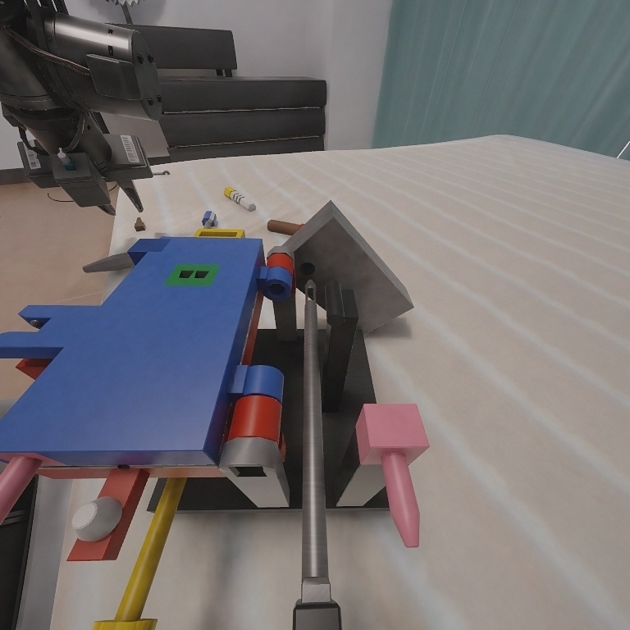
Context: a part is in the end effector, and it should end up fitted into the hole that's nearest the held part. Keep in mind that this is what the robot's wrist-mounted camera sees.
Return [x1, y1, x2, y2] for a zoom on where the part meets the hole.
[260, 230, 360, 330]
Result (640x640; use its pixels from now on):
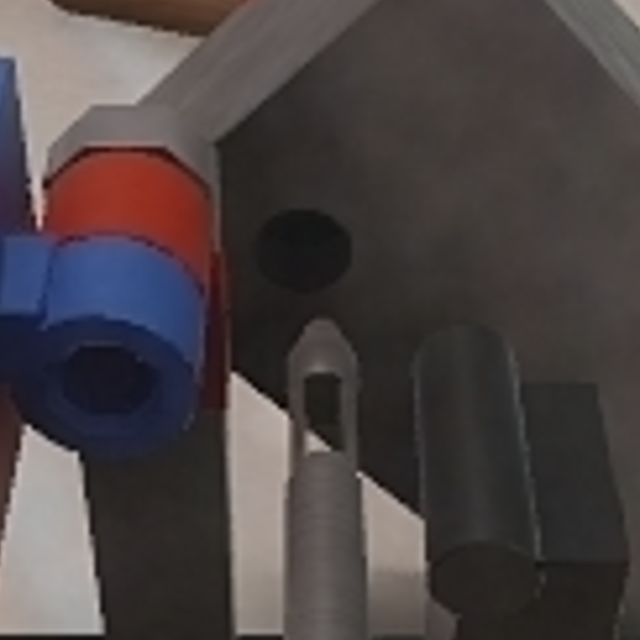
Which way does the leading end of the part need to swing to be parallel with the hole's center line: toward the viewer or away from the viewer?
toward
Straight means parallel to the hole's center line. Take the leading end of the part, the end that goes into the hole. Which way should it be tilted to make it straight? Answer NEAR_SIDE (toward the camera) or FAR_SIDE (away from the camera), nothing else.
NEAR_SIDE
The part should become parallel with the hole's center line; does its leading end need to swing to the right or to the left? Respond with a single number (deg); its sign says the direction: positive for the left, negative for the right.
-1
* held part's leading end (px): (321, 330)
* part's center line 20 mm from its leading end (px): (323, 440)
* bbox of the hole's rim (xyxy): [253, 209, 352, 292]
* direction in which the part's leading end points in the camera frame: [-0.02, -0.68, 0.73]
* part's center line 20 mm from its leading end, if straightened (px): (321, 446)
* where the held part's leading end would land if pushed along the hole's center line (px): (321, 248)
